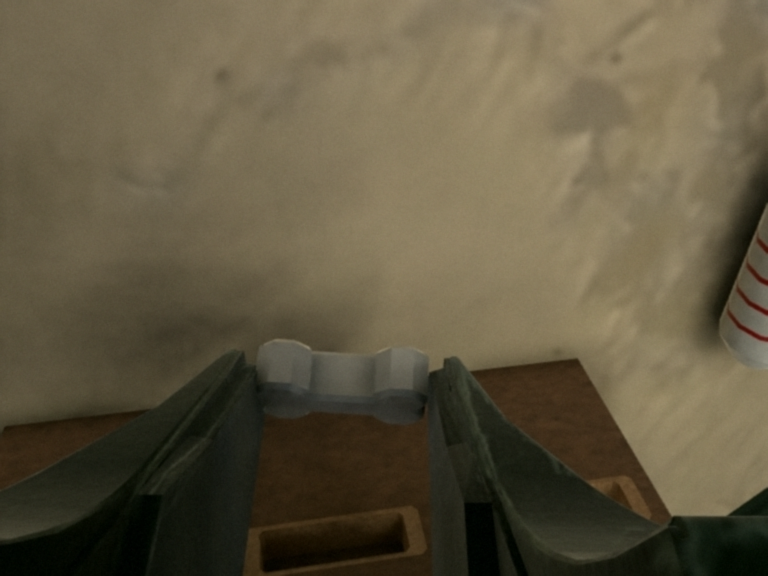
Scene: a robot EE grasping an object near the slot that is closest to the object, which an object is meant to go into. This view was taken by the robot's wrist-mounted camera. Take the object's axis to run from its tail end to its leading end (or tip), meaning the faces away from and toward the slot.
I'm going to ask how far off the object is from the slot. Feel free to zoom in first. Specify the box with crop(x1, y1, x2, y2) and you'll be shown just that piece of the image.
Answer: crop(110, 196, 490, 576)
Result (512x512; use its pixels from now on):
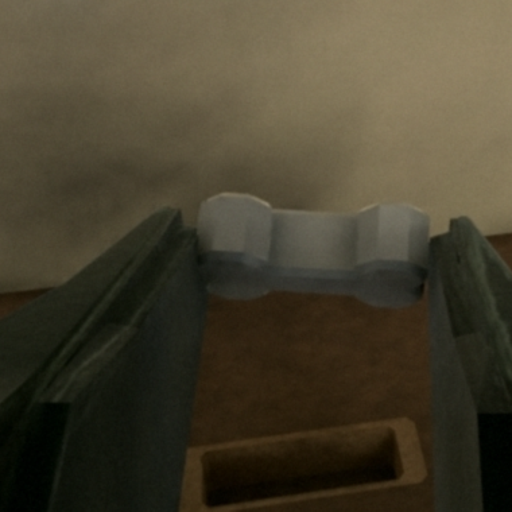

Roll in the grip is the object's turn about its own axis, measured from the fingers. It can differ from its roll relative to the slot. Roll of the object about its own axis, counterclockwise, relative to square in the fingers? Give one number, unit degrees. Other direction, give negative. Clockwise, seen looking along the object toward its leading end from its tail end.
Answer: -2

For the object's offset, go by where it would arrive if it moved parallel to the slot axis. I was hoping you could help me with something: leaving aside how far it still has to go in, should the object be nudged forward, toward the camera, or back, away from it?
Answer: forward

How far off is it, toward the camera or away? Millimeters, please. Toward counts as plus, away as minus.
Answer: -6.2 mm

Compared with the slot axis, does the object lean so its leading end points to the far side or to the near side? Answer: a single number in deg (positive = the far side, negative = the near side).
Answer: 26

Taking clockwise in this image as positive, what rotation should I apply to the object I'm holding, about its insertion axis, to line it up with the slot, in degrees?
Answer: -12°

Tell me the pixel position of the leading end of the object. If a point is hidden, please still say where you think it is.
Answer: x=315, y=274

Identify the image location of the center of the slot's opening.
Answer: x=301, y=465

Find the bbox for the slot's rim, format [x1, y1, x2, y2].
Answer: [200, 424, 405, 508]

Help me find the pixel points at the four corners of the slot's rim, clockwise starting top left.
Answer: x=200, y=452, x=393, y=424, x=405, y=478, x=202, y=508

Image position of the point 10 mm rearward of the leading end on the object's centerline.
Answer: x=313, y=248

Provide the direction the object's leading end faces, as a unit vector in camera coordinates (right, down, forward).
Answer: [-0.02, 0.49, 0.87]

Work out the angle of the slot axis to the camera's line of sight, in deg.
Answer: 37

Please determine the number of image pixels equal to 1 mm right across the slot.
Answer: 6.1

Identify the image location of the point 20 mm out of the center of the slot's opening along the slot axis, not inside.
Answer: x=295, y=382

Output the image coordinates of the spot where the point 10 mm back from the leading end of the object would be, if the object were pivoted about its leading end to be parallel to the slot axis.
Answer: x=312, y=222

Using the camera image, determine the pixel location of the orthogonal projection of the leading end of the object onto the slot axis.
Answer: x=290, y=305

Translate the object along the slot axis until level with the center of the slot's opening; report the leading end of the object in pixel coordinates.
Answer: x=323, y=432
